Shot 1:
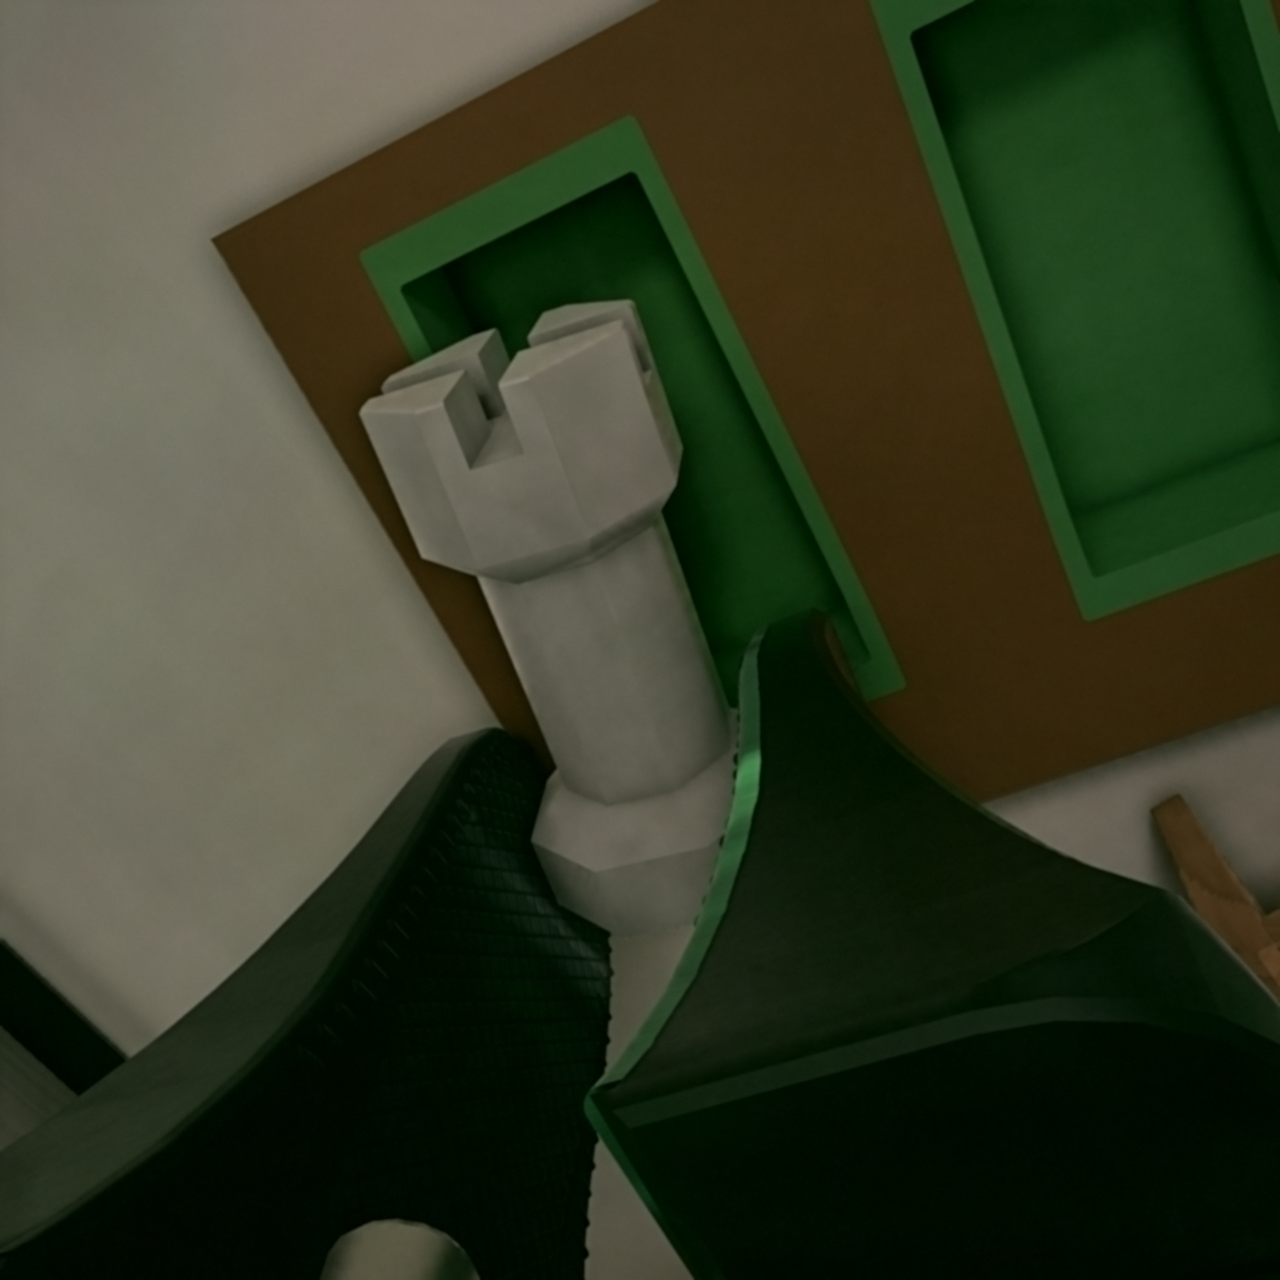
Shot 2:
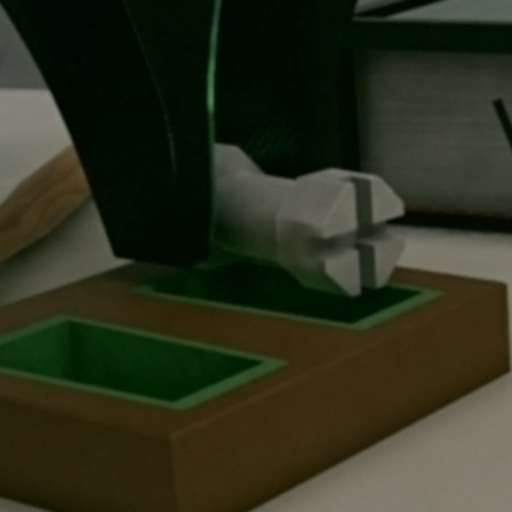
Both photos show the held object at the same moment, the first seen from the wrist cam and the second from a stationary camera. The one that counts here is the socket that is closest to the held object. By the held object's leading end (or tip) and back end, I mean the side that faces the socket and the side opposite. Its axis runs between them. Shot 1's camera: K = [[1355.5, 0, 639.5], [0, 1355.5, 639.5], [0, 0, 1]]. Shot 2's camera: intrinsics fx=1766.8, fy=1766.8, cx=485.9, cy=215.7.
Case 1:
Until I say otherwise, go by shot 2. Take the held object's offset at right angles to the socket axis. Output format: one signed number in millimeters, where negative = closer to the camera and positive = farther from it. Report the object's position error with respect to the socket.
7.5
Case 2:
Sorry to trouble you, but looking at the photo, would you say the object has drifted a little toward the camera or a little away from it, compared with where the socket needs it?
away
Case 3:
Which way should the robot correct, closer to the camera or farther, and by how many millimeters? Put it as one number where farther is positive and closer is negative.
-7.5 mm
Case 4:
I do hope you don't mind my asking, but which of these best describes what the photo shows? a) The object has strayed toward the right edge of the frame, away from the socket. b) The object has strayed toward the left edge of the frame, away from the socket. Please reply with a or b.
b
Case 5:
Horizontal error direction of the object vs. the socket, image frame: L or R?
L
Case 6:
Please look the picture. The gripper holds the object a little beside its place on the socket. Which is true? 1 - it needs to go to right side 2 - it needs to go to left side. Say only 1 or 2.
1
